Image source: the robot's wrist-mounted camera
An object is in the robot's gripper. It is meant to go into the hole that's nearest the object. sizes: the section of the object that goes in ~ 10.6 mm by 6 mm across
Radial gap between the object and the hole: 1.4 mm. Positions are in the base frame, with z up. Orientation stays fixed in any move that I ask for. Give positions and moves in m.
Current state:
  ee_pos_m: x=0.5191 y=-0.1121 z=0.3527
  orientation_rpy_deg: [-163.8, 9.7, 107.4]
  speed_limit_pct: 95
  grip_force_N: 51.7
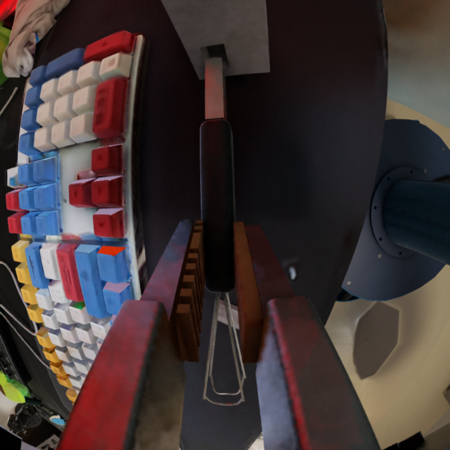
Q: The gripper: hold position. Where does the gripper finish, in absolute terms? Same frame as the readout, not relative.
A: x=0.5191 y=-0.1121 z=0.3527
